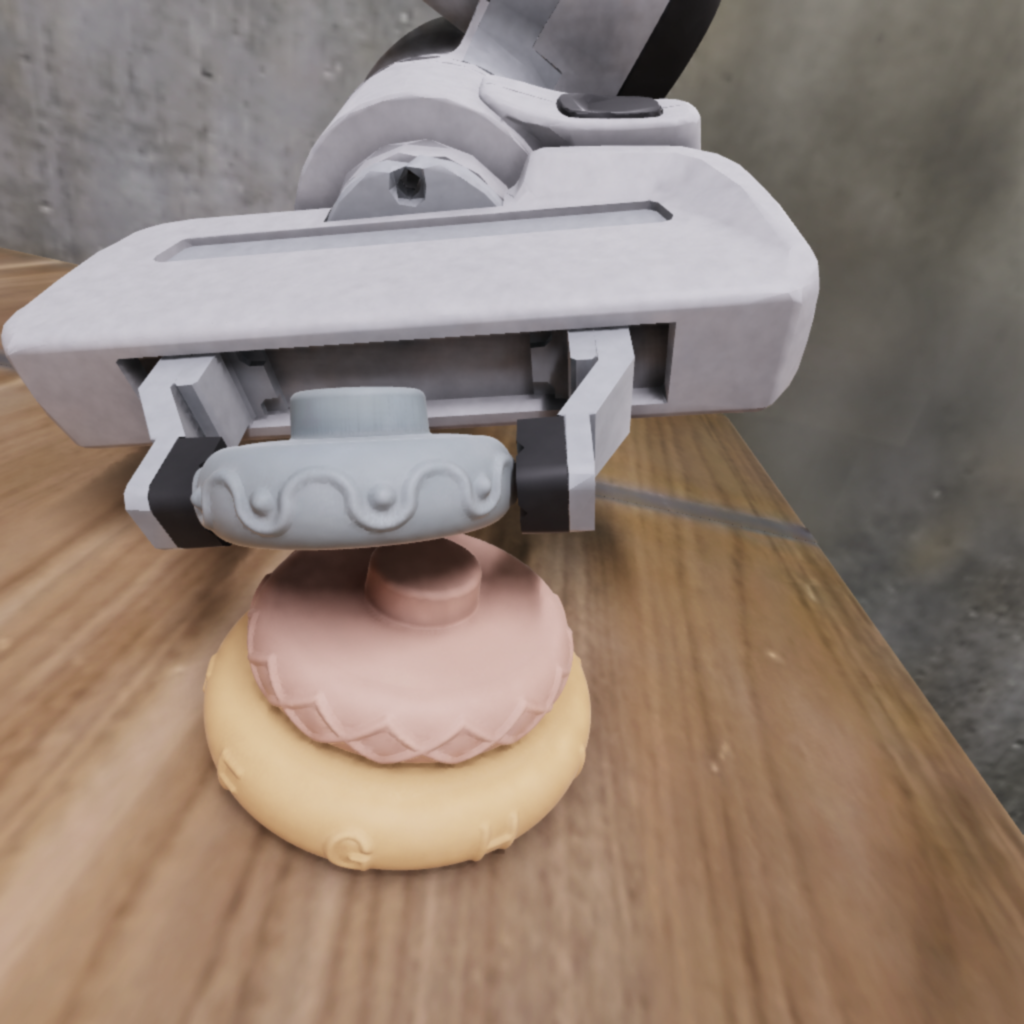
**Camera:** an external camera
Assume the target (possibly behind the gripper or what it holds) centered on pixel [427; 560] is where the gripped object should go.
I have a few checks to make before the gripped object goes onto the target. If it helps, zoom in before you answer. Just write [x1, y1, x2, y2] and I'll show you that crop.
[170, 280, 630, 740]
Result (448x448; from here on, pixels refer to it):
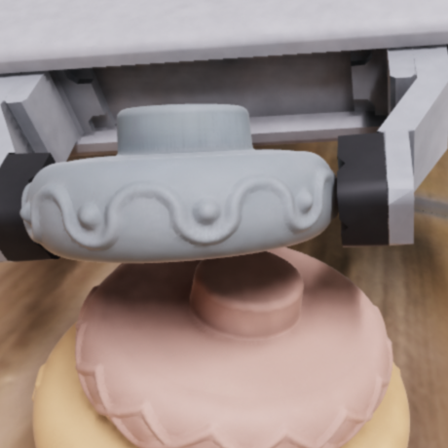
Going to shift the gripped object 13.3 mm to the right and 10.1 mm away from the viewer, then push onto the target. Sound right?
No. Tilt the gripped object's top 11° to the right and 22° toward the viewer, pivoting on its lower end. Then make that move, and push it straight on.
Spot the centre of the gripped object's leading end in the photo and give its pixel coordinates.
(193, 240)
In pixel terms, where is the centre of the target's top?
(250, 273)
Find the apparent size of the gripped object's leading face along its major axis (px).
279
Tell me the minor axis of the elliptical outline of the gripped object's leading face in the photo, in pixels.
39
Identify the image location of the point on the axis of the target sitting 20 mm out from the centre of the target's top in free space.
(262, 197)
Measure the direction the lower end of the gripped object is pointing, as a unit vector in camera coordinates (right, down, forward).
[0.04, 0.99, 0.13]
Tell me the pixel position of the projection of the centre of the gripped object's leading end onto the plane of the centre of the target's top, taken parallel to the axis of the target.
(188, 291)
